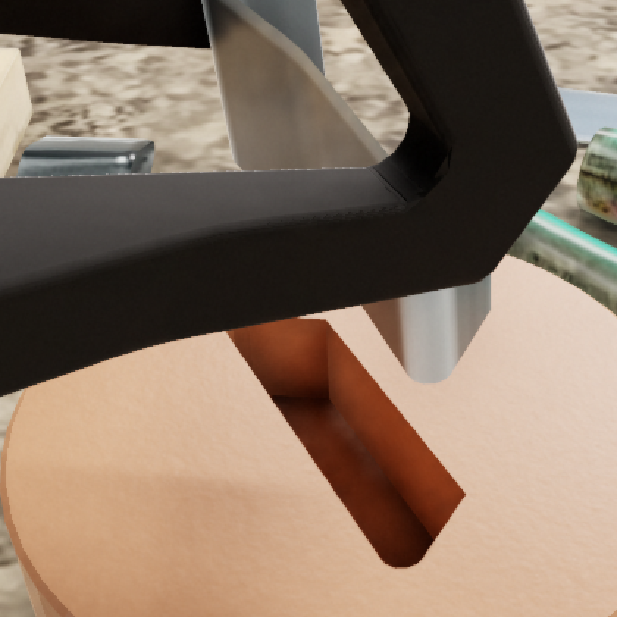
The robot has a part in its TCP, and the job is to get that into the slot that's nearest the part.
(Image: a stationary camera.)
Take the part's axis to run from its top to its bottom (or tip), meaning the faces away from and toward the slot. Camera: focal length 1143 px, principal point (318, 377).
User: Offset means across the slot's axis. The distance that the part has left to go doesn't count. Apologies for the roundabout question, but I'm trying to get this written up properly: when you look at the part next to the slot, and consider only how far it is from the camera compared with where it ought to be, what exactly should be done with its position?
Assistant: Move it closer to the camera
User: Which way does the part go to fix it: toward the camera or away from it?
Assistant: Toward the camera, 1 mm.
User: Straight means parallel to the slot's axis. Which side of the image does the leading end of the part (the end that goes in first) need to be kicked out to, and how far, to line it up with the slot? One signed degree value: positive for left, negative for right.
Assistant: 4°
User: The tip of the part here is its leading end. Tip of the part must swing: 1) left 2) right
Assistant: 1
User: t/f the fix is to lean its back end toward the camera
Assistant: false
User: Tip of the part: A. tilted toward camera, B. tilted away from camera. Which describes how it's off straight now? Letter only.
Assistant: B
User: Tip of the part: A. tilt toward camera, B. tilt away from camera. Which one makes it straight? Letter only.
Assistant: A
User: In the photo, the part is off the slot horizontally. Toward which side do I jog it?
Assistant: The left side
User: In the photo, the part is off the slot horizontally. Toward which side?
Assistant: The right side
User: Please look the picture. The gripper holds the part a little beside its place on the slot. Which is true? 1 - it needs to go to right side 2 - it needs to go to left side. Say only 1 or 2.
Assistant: 2
